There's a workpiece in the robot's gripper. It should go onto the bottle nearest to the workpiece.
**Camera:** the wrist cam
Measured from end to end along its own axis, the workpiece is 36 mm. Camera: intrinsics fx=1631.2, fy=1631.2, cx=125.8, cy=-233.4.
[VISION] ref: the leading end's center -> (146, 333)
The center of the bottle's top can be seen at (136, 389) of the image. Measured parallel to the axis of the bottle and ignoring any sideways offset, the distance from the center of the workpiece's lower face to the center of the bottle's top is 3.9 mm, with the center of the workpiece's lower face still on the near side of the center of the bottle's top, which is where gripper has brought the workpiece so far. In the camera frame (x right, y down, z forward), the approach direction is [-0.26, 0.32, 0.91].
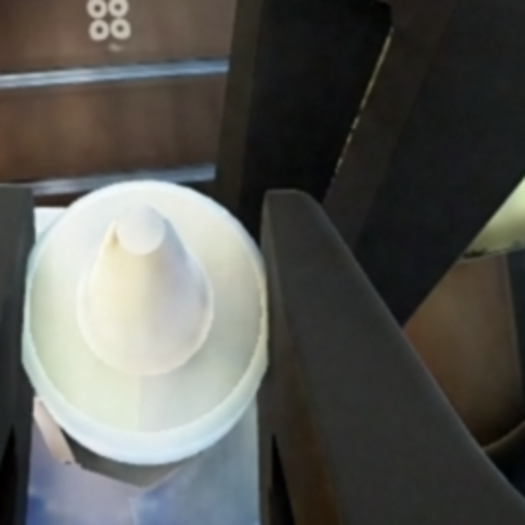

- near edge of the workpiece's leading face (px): (26, 332)
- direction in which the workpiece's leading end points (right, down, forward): [0.02, 0.45, 0.89]
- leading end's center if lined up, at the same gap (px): (151, 391)
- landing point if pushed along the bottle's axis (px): (131, 333)

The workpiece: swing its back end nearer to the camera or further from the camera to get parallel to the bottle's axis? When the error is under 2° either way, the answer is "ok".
further

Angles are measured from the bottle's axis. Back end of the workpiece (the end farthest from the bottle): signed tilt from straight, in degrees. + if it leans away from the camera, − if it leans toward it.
-17°

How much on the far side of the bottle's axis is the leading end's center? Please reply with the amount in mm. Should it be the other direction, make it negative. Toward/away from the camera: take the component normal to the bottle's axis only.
-1

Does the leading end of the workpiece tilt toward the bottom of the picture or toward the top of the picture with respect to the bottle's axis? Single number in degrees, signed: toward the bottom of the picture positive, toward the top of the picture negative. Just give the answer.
7

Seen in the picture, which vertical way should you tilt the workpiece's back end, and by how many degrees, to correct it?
Down, 7°
